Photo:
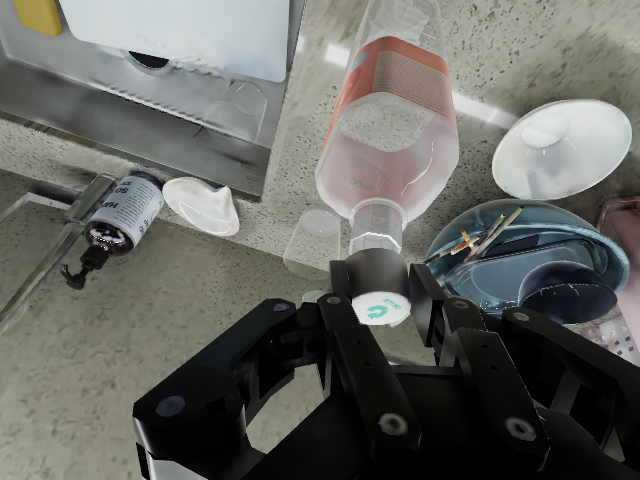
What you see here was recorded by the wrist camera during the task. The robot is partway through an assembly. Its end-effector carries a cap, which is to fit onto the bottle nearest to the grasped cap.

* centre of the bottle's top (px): (374, 250)
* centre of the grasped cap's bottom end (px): (373, 268)
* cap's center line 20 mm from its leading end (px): (376, 303)
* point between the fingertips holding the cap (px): (375, 280)
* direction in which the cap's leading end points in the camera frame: [0.02, -0.74, 0.67]
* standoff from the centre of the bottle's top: 11.9 mm
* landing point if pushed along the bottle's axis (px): (374, 250)
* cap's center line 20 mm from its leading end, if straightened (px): (369, 303)
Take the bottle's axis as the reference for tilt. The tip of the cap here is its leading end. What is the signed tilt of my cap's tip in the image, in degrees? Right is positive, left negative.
-8.7°
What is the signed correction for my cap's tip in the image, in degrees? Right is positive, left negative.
8.7°
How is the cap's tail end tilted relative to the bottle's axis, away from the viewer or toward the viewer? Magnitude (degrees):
toward, 1.3 degrees
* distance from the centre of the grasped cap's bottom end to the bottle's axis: 0.4 mm
